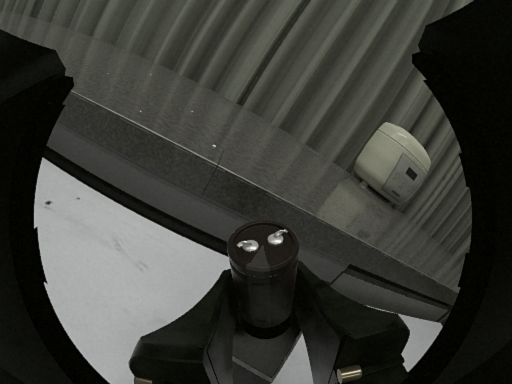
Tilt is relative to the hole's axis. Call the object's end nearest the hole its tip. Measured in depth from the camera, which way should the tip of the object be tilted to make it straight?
Away from the camera

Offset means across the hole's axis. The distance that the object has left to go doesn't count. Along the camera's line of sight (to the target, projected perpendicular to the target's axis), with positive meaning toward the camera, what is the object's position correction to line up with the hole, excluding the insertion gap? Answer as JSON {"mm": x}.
{"mm": 4}

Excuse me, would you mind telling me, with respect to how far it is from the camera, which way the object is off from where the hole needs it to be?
Too far from the camera
